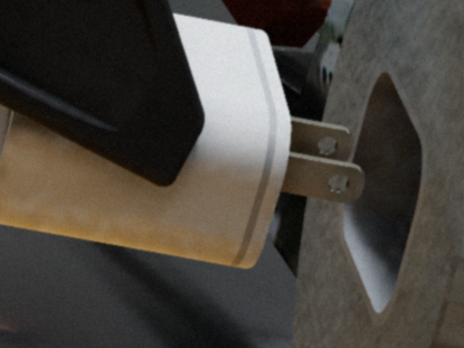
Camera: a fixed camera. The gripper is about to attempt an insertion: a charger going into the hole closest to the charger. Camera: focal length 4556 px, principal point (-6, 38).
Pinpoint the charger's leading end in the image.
(357, 167)
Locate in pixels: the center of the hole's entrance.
(381, 190)
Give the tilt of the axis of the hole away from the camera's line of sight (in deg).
76°
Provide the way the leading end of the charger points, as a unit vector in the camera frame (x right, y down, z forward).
[0.97, 0.18, 0.16]
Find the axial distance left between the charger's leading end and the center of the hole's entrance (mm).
4 mm
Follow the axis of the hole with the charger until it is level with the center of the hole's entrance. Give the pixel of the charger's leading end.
(385, 171)
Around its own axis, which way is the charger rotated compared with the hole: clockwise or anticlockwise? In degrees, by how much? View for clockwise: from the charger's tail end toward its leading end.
clockwise, 6°
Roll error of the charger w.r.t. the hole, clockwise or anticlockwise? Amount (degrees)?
clockwise, 6°
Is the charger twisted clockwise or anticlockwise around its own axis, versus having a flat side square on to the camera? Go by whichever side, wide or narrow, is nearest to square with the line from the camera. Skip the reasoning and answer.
clockwise
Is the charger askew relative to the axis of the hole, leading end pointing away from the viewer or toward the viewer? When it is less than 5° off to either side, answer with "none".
none
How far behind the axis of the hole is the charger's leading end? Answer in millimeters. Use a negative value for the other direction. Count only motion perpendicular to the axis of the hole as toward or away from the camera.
0
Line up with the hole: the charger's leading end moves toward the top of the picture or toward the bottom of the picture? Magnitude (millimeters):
down, 3 mm
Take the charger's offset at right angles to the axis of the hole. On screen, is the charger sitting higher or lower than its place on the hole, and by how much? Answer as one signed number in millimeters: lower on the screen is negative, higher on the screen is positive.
+3 mm
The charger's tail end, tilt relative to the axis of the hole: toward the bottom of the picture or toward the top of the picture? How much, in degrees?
0°
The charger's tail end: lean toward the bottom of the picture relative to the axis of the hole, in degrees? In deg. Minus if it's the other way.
0
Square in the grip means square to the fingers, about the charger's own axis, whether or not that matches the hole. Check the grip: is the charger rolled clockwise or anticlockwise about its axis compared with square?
clockwise
